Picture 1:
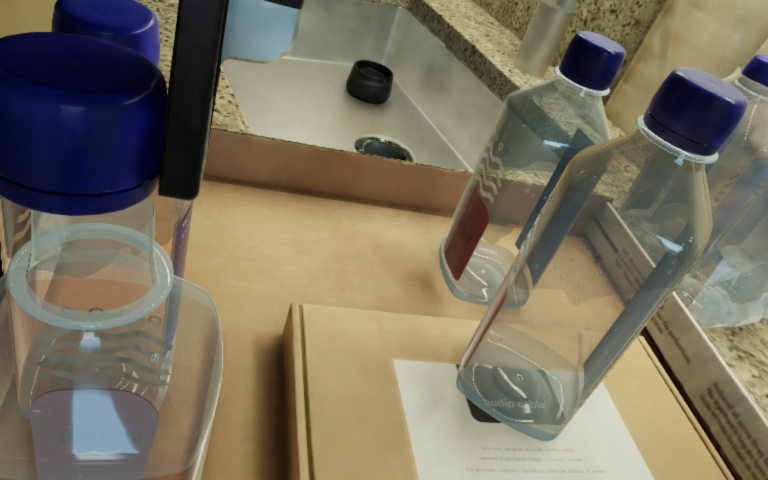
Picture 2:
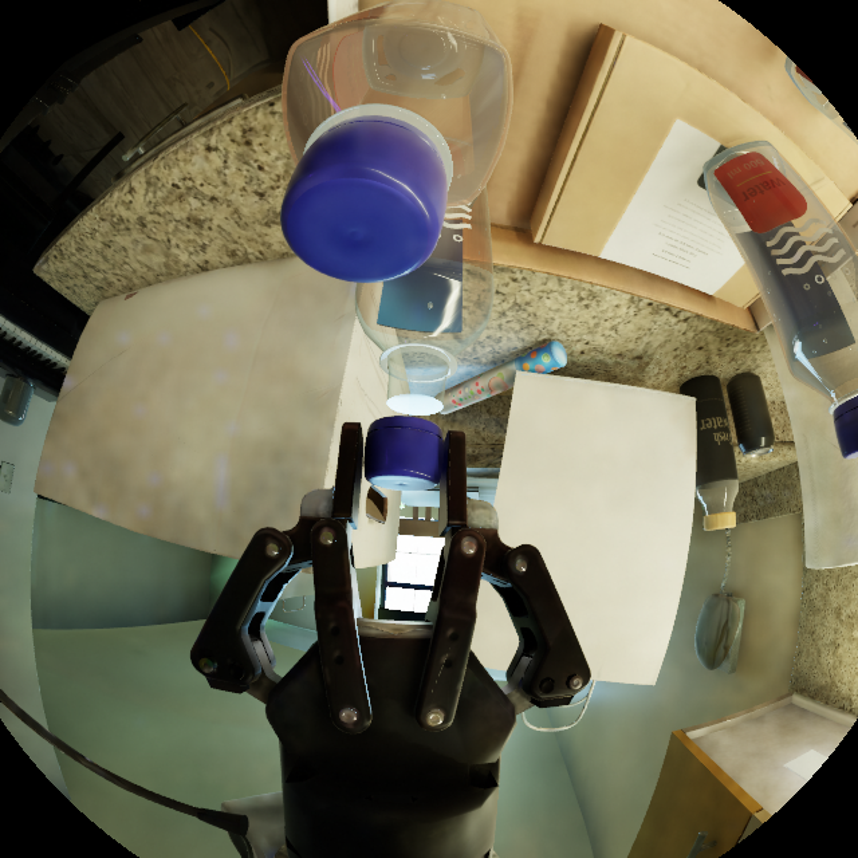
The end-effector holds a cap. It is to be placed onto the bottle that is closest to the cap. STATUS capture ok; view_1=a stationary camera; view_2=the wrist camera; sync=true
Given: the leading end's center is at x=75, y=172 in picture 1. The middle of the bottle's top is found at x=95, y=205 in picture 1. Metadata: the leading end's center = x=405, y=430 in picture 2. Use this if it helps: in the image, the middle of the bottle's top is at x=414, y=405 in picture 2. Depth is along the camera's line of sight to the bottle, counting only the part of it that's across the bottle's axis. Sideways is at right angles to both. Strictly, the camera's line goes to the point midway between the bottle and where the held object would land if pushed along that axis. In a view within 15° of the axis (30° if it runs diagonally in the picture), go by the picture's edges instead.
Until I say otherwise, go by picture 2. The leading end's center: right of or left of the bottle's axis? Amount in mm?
3 mm left

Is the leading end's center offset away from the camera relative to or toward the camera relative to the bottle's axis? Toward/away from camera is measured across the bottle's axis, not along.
away

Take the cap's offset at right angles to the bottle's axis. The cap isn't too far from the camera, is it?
Yes, it is.

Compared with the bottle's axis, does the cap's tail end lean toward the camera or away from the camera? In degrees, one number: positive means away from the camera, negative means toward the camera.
-4

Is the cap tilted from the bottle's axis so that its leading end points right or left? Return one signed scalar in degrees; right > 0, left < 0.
0
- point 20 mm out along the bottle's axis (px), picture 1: x=96, y=119
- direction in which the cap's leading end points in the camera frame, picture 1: [-0.28, 0.80, 0.53]
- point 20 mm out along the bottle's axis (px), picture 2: x=411, y=453
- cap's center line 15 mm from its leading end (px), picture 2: x=403, y=466
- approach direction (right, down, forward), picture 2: [0.06, -0.95, 0.31]
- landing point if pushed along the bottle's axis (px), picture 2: x=407, y=407
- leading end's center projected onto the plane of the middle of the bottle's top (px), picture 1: x=76, y=212
